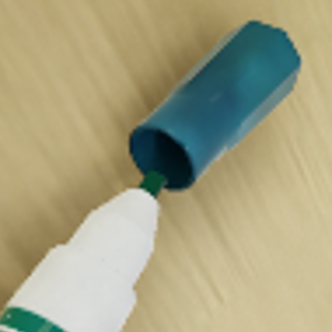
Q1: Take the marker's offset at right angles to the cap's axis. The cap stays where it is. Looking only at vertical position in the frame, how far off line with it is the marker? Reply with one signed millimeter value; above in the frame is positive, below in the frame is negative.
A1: -2 mm
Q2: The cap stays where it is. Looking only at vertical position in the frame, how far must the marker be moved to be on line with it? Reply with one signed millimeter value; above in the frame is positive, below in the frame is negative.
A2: +2 mm
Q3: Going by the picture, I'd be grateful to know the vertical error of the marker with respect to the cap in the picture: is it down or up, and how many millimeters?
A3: Down, 2 mm
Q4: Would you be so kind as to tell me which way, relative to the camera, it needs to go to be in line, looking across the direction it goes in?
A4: Away from the camera
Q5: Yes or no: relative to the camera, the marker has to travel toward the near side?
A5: No
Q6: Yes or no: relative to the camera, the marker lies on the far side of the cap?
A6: No
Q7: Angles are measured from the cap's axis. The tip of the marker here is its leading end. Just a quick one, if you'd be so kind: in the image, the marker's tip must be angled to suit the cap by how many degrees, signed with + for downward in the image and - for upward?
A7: +10°
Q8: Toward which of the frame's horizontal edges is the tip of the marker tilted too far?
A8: Toward the top edge
